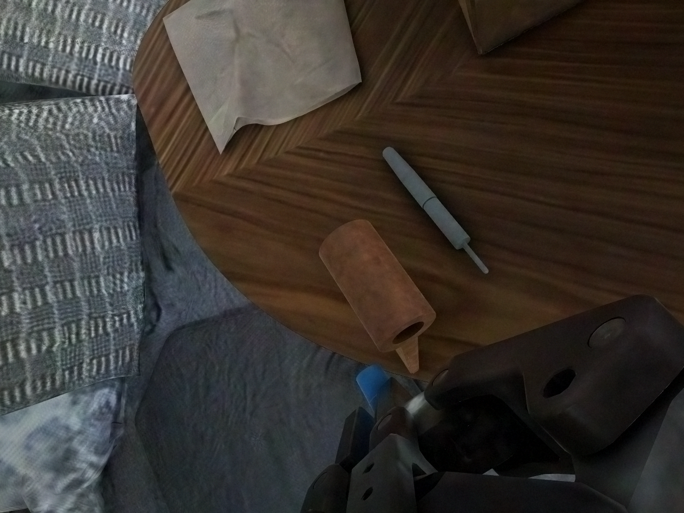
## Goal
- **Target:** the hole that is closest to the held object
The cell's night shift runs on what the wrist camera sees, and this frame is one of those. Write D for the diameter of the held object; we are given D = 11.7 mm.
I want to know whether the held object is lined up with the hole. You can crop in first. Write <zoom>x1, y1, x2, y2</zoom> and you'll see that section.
<zoom>280, 250, 490, 460</zoom>
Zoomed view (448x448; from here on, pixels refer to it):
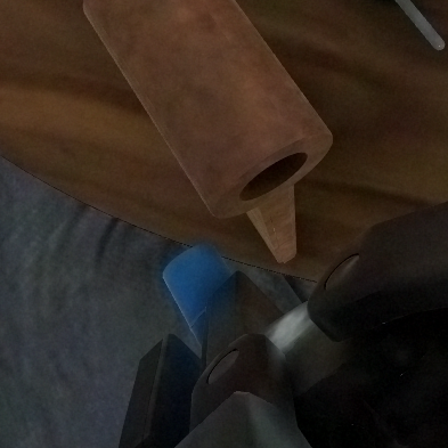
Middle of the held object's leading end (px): [188, 261]
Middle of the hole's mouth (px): [273, 176]
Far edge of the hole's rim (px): [277, 186]
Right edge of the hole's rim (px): [307, 154]
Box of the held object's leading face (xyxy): [161, 242, 214, 279]
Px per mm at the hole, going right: 6.1
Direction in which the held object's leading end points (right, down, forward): [-0.47, -0.69, 0.55]
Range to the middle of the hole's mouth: 17.4 cm
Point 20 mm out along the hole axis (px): [344, 281]
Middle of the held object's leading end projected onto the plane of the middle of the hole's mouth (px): [182, 251]
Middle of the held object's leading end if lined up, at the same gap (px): [280, 186]
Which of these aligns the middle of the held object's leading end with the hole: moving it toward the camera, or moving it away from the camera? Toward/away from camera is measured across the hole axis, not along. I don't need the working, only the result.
Toward
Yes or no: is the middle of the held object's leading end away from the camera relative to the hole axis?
Yes
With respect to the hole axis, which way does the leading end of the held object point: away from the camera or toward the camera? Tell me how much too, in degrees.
Away, 6.5 deg
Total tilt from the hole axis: 6.5 deg
